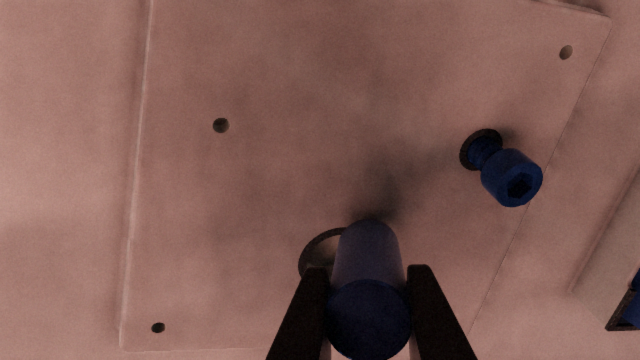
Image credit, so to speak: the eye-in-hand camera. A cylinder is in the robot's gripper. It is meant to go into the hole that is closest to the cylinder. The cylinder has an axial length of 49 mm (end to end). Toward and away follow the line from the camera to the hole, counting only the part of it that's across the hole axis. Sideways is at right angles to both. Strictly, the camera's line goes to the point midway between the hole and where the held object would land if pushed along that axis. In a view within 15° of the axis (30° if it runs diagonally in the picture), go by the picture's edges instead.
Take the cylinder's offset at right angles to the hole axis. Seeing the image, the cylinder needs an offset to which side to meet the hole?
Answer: The left
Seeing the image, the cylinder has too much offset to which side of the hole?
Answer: The right
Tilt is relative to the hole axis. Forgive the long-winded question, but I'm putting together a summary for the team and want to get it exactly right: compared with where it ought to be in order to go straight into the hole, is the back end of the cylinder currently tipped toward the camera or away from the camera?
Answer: Toward
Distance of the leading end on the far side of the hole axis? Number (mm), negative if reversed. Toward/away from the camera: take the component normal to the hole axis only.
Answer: -4.8
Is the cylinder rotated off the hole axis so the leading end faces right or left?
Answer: right
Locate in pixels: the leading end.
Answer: [368, 247]
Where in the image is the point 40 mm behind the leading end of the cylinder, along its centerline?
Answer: [368, 303]
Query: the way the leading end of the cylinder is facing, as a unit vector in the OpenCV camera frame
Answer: [0.08, -0.15, 0.98]
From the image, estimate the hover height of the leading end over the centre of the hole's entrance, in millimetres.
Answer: 6.6 mm
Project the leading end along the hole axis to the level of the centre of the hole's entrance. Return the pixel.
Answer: [360, 233]
